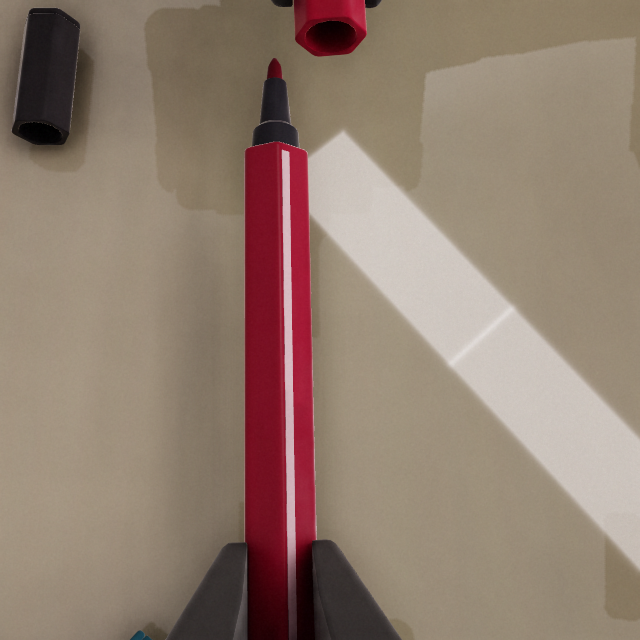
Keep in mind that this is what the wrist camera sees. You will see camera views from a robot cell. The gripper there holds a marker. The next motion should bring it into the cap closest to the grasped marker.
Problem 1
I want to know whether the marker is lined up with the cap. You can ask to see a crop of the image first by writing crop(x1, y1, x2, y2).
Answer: crop(130, 0, 430, 300)
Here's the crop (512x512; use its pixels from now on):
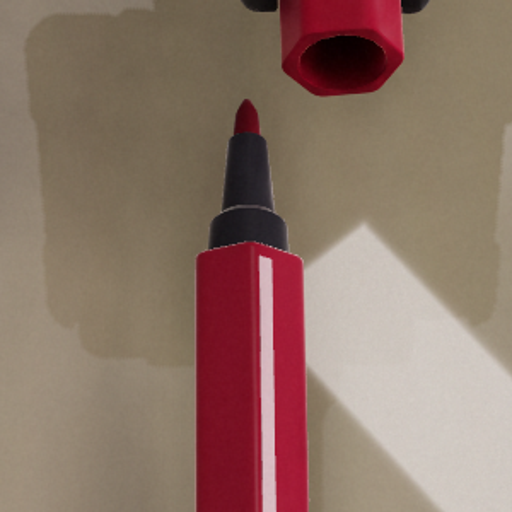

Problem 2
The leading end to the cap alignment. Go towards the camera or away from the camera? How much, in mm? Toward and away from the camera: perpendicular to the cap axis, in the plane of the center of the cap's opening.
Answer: towards, 2.9 mm

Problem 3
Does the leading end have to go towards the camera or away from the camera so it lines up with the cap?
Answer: towards
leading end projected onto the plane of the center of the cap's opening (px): (246, 86)
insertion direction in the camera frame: [-0.04, -0.97, 0.24]

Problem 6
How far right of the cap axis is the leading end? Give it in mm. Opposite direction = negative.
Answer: -9.3

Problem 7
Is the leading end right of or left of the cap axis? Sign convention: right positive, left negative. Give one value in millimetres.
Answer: -9.3
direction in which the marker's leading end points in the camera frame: [-0.02, -0.97, 0.23]
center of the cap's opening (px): (342, 64)
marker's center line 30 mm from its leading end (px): (250, 393)

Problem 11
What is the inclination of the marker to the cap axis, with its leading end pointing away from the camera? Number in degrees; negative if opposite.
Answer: -0.8

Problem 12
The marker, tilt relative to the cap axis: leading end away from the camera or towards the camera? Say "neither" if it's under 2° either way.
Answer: neither
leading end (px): (246, 99)
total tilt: 1.1°
